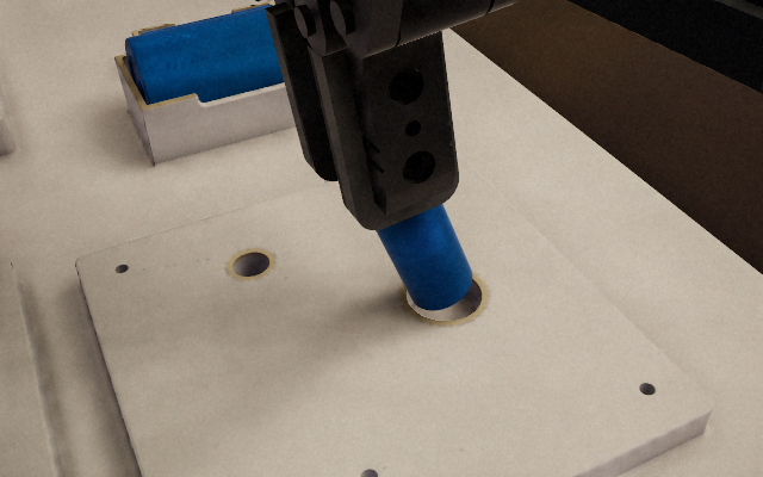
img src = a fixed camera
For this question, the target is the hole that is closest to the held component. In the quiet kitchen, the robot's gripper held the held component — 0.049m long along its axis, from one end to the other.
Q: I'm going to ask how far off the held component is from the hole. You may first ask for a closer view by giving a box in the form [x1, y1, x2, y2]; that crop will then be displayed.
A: [360, 220, 540, 400]
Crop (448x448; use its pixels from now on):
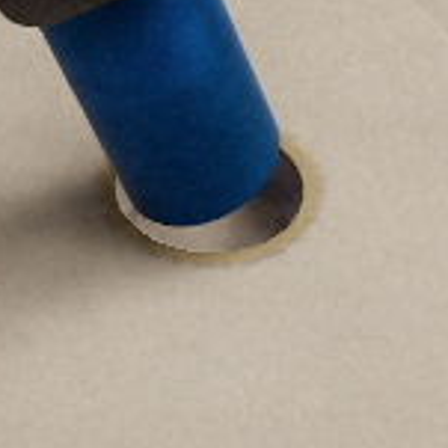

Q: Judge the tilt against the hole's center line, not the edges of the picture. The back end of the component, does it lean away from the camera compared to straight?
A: No

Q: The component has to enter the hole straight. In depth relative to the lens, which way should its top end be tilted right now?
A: Away from the lens

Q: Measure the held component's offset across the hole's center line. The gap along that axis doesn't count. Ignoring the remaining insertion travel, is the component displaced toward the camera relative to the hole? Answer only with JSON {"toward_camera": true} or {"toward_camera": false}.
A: {"toward_camera": true}

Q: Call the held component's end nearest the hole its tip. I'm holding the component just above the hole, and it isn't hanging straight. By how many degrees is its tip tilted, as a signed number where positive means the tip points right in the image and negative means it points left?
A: 18.8°

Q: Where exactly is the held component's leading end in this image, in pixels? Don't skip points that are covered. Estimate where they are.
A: [204, 163]

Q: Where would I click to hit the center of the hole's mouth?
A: [209, 185]

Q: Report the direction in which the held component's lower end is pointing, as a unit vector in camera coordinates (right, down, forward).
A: [0.35, 0.67, 0.66]

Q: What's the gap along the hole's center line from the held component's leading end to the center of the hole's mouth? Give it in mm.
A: 4.9 mm

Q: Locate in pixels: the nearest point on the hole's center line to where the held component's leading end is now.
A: [210, 147]

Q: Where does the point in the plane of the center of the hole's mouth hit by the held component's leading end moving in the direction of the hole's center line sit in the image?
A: [203, 201]
